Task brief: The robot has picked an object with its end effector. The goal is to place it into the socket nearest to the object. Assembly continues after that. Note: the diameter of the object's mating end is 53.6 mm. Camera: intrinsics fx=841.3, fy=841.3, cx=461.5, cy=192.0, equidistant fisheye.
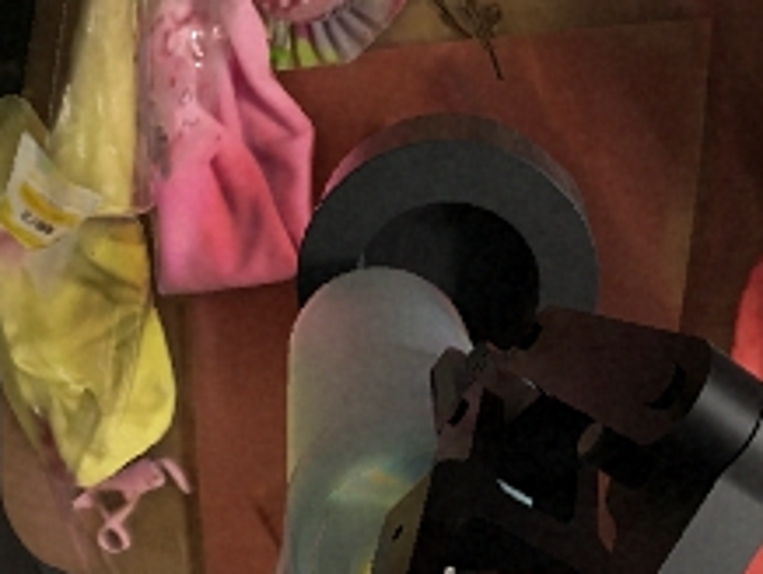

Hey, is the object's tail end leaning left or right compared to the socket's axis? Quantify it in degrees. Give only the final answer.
right, 8 degrees
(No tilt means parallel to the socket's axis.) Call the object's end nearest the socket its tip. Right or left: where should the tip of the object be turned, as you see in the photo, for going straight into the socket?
right
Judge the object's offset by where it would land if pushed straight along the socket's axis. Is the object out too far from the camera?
Yes
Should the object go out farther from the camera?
No
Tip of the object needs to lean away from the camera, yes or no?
No
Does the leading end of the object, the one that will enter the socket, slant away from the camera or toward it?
away
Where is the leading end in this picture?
(377, 346)
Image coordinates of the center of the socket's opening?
(448, 290)
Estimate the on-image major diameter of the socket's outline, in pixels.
185 px
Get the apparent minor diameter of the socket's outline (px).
169 px
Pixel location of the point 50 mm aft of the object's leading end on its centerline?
(392, 421)
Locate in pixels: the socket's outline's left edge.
(355, 281)
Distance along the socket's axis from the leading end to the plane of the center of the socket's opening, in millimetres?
Unclear at this size: roughly 0 to 25 mm. A closer look would settle it.
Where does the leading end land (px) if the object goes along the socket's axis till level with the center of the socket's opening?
(380, 328)
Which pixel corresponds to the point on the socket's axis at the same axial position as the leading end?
(448, 306)
